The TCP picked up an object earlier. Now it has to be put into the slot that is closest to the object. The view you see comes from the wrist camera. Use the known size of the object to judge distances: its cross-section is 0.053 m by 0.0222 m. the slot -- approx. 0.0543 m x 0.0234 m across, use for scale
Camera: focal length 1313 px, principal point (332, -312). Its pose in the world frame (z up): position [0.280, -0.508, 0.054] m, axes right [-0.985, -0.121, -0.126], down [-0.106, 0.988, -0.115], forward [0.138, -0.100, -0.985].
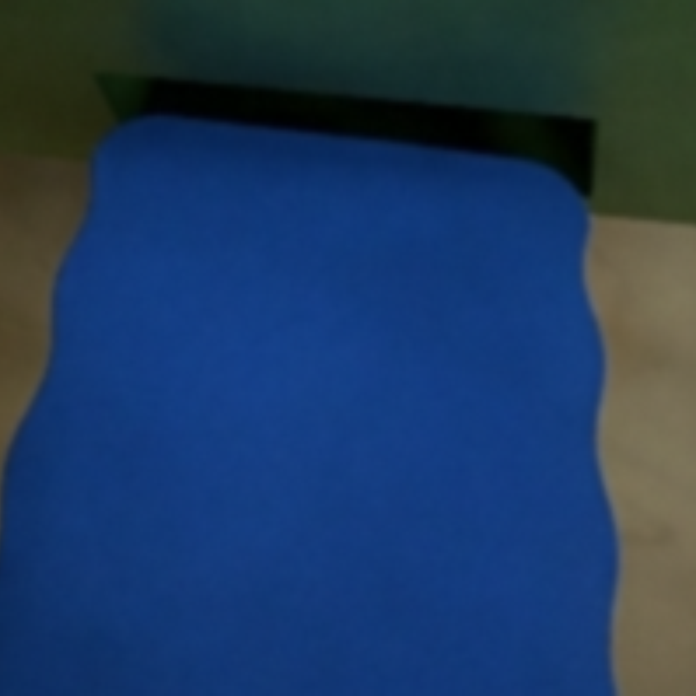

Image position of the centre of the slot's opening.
(349, 136)
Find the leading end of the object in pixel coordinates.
(341, 195)
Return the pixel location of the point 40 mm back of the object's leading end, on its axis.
(297, 597)
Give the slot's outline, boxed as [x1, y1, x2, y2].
[89, 71, 607, 198]
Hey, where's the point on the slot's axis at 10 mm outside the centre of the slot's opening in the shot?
(337, 229)
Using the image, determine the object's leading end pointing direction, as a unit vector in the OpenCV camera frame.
[0.10, -0.55, 0.83]
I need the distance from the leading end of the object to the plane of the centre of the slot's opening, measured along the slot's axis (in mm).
5 mm
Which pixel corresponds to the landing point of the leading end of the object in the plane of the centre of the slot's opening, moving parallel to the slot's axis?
(346, 154)
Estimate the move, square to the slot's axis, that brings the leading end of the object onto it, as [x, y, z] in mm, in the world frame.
[-0.5, -3.0, 4.7]
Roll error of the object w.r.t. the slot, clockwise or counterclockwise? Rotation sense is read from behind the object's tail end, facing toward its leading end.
clockwise
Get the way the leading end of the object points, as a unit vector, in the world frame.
[0.07, -0.64, -0.77]
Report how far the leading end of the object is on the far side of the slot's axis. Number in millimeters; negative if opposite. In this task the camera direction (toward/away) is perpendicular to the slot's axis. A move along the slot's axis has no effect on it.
+6
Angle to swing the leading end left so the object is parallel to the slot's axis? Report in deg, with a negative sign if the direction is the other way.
-0.7
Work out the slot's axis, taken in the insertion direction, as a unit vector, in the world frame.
[0.04, -0.84, -0.54]
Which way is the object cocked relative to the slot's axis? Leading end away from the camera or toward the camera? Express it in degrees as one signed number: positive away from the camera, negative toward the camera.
+17.6
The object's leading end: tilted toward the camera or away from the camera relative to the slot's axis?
away
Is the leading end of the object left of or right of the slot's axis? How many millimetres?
0 mm
